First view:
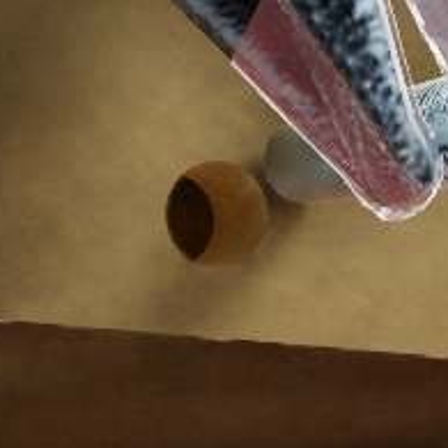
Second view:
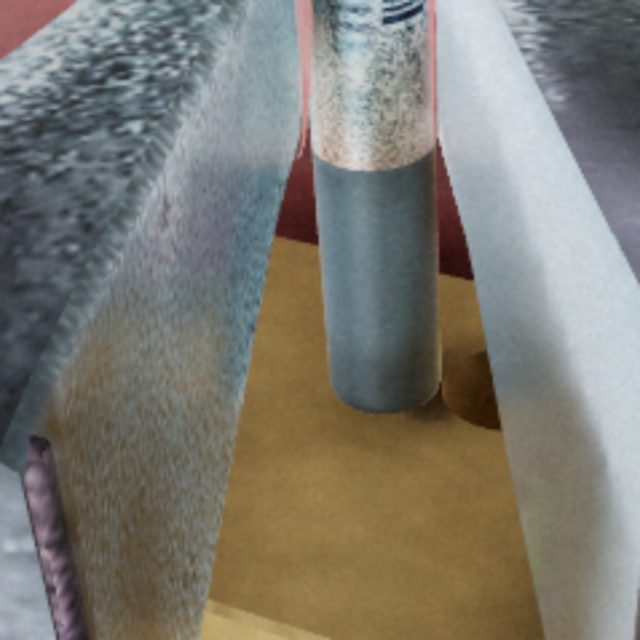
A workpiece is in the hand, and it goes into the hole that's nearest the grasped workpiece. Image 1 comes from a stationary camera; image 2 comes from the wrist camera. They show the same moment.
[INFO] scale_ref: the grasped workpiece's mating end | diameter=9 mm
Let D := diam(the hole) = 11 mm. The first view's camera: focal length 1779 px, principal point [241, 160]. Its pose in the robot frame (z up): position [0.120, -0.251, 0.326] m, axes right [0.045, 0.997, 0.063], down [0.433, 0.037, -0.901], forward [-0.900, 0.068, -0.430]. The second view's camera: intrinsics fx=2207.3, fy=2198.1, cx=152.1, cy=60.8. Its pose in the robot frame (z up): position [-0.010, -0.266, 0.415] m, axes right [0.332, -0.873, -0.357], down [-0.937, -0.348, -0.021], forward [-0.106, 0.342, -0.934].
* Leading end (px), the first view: [300, 162]
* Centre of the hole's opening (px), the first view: [217, 214]
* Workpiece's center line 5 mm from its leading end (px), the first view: [317, 158]
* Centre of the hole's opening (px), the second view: [512, 388]
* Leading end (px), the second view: [385, 385]
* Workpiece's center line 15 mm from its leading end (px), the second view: [377, 223]
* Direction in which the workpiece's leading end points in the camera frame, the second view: [0.09, 0.88, 0.47]
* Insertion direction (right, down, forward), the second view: [0.11, 0.88, 0.46]
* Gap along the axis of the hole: 2 mm
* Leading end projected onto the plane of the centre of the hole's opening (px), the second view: [387, 407]
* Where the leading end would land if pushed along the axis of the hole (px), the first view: [293, 163]

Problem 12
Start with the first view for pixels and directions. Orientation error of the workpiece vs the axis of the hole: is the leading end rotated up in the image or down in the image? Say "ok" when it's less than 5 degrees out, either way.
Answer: ok

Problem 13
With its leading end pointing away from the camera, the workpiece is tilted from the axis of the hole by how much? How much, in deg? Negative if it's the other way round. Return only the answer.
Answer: +1

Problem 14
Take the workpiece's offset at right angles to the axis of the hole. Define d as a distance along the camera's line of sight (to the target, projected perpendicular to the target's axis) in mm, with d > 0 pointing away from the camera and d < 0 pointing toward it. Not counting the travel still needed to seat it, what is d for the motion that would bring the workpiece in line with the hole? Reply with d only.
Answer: -9

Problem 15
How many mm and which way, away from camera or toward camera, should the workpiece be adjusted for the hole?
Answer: 9 mm toward the camera.

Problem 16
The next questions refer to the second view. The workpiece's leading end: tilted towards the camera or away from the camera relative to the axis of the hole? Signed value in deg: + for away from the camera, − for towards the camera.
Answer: 0

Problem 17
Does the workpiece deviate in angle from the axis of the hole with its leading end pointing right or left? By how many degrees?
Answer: 1 degree left

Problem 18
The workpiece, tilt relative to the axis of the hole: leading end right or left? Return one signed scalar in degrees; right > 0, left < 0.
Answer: -1
